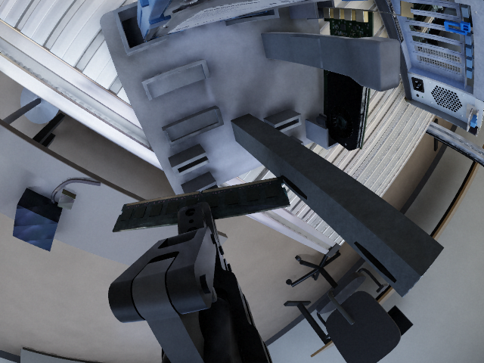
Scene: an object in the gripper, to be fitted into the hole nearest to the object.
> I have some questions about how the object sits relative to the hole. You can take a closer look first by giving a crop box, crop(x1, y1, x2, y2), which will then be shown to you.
crop(140, 70, 390, 320)
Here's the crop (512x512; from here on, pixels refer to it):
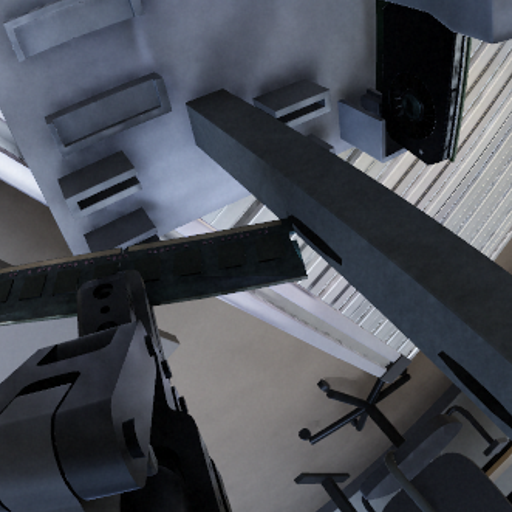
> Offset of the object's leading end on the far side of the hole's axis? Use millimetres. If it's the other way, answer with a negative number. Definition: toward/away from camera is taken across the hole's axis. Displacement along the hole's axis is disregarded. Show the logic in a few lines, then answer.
Leading end at (298, 246), hole at (312, 237)
Gap along the axis ≈ 7.7 mm
Pushed straight in, it lands at (317, 236)
Its miss has a component of 4.7 px toward the camera
Scale that way ≈ 1.18 px/mm
Offset = 4.7 / 1.18 = 4.0 mm
Final answer: -4.0
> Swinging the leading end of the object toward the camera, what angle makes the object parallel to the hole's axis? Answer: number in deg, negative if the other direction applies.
-16
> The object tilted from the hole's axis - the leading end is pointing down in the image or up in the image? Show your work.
Leading end at (298, 246)
50 mm back along its center line: (153, 271)
If it were straight, that would be at (163, 314)
The difference has a component of 44.9 px up in the image
At about 3.07 px/mm, that's 44.9 / 3.07 = 14.6 mm
Its back end leans asin(14.6 / 50) = 17° that way, so its leading end points down in the image
Final answer: down
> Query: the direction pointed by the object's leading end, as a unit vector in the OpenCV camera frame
[0.98, -0.18, -0.08]
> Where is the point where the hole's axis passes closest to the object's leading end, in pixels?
(294, 246)
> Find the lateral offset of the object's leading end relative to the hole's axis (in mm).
4.0
